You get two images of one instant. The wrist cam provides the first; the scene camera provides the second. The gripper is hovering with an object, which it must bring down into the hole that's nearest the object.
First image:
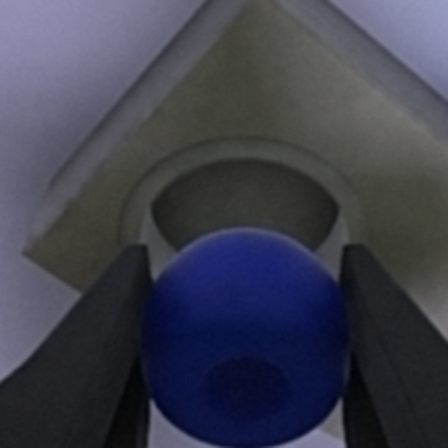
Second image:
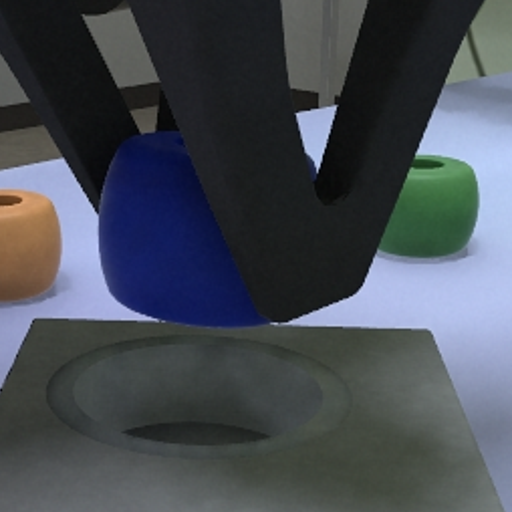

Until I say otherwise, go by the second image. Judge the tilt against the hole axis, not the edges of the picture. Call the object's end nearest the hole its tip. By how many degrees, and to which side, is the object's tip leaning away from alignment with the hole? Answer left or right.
5 degrees, left
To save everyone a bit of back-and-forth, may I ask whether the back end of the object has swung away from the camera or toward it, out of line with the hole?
Away
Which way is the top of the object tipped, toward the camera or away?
away
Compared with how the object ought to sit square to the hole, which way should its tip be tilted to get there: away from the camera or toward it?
Away from the camera
